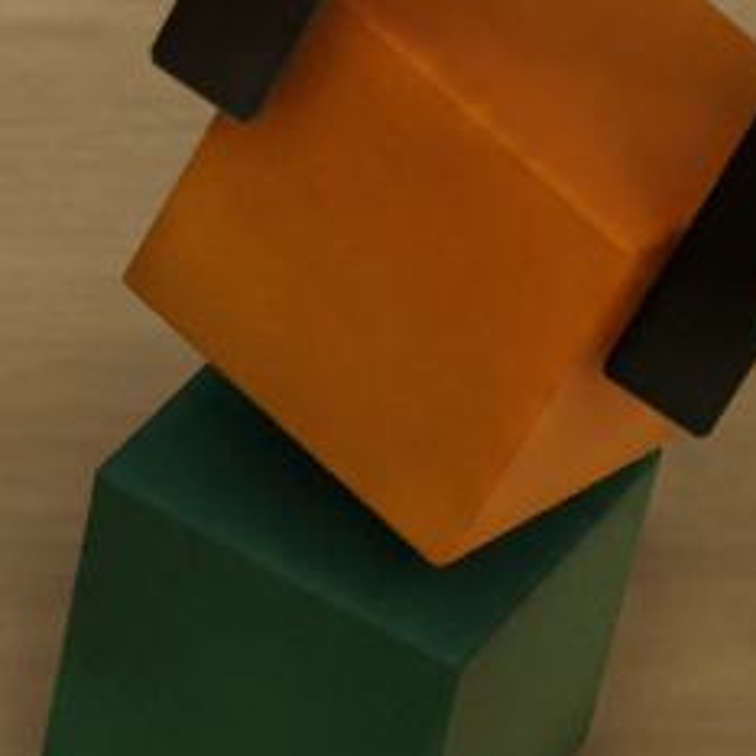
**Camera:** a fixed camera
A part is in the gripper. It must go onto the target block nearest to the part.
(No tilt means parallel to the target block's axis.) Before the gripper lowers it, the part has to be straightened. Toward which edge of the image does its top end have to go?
Left
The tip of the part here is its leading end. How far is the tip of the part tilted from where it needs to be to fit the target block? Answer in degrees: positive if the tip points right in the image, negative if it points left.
-15°
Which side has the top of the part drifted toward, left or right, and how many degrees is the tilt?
Right, 15°
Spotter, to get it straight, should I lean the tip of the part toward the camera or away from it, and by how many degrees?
Away from the camera, 6°
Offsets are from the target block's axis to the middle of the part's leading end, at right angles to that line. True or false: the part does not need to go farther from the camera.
True
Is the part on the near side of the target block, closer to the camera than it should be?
No
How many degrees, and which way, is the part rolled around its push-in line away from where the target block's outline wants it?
8° clockwise.
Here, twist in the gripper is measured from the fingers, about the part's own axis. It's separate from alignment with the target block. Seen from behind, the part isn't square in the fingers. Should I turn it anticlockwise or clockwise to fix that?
anticlockwise
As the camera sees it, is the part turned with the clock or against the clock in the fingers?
with
